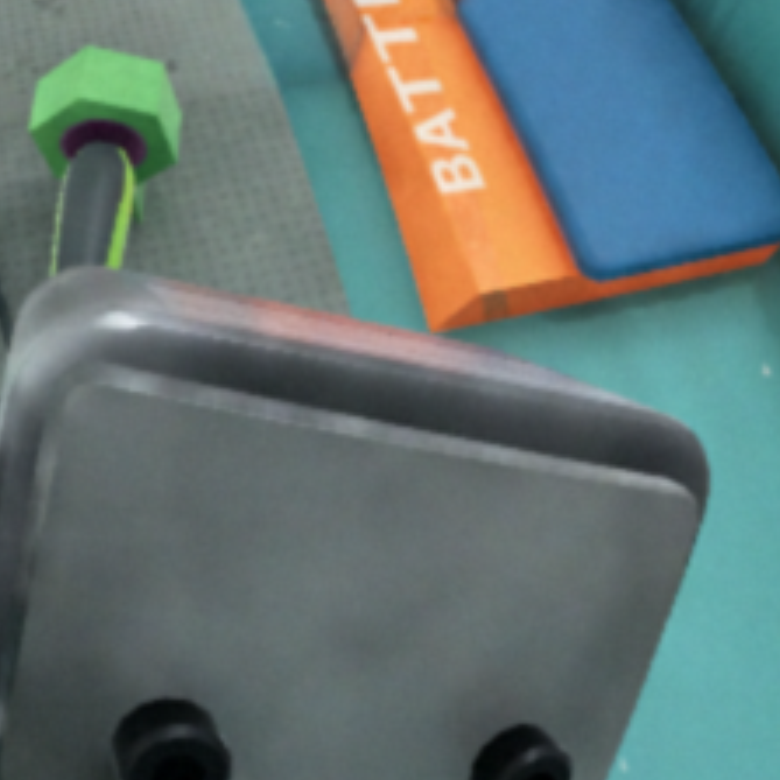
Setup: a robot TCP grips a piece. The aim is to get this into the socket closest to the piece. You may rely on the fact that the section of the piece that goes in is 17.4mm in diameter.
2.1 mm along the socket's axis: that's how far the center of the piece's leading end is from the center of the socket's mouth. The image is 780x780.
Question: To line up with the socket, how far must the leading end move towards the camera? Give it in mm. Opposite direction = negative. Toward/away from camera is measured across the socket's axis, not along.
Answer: -0.2
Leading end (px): (103, 153)
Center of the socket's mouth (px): (103, 147)
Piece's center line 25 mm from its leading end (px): (91, 236)
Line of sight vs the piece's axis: 52°
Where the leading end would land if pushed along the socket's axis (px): (104, 147)
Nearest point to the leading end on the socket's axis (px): (102, 154)
